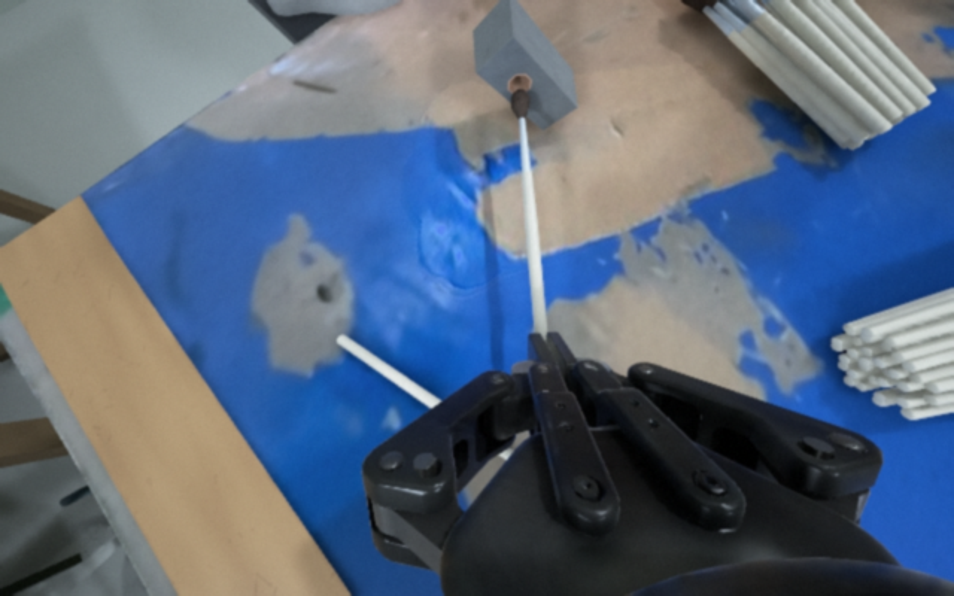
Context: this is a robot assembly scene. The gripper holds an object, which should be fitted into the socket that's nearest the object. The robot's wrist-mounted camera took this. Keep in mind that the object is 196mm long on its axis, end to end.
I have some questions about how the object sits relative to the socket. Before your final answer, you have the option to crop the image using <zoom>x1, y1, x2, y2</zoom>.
<zoom>430, 40, 580, 190</zoom>
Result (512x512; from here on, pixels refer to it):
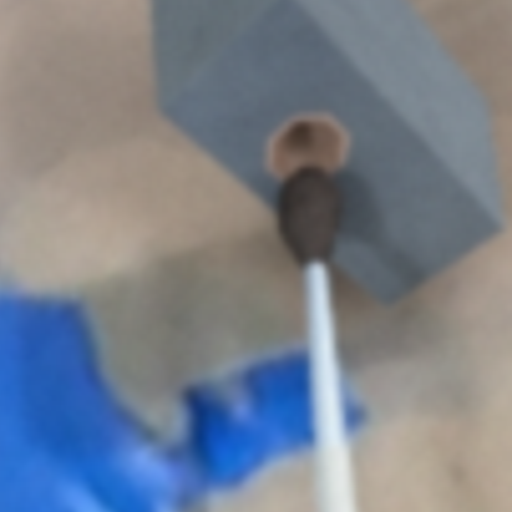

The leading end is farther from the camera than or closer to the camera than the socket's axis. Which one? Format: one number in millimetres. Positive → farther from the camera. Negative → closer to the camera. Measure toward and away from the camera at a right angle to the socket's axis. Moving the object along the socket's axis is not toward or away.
4

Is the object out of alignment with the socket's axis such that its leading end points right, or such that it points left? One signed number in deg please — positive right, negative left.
0

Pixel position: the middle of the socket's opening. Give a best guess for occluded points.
[307, 151]

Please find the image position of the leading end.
[306, 179]

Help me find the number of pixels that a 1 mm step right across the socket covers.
5.6

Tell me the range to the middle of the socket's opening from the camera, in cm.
24.0 cm

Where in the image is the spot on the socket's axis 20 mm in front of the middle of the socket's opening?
[315, 243]

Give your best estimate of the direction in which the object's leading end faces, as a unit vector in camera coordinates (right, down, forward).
[-0.05, -0.98, 0.21]

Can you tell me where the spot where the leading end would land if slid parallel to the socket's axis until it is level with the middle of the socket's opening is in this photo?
[305, 168]

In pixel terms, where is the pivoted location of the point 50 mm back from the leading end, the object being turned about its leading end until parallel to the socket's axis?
[329, 413]
